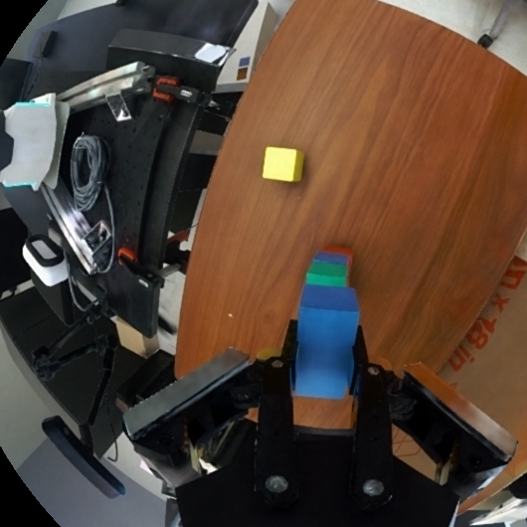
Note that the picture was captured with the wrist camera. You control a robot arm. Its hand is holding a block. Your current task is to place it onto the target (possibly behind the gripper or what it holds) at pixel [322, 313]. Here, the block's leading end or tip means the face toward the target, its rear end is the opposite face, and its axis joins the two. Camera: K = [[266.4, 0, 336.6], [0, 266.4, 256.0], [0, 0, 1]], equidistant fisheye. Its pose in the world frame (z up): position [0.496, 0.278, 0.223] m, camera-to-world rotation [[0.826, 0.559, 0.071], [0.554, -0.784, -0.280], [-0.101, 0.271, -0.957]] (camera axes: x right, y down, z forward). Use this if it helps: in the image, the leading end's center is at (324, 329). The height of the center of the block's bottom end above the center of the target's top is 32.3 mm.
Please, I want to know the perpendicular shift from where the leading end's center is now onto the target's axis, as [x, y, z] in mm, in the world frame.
[-1.5, -8.3, 0.0]
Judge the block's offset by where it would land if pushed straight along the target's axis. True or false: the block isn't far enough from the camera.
True
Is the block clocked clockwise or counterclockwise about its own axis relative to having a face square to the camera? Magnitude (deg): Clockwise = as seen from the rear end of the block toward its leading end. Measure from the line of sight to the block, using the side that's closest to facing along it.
clockwise, 4 deg
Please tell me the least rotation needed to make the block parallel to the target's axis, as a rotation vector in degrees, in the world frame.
[3, -7, 0]
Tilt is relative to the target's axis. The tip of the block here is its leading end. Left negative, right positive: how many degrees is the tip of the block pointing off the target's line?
-7°
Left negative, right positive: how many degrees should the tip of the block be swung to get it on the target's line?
7°
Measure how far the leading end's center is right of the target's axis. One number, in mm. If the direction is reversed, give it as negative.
4.0
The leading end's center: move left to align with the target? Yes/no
yes
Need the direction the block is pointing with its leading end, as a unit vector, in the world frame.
[-0.12, -0.04, -0.99]
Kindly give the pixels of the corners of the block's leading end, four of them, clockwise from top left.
(303, 282), (354, 287), (341, 368), (298, 364)
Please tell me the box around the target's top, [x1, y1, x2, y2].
[301, 272, 347, 349]
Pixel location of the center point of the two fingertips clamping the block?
(324, 335)
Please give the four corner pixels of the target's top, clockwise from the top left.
(306, 272), (347, 278), (338, 349), (301, 343)
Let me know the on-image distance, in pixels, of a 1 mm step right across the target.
1.4
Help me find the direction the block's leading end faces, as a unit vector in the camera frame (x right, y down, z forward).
[-0.02, -0.30, 0.95]
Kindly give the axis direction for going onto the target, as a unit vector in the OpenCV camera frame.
[0.10, -0.27, 0.96]
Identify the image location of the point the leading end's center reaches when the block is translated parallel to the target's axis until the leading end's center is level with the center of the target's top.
(330, 306)
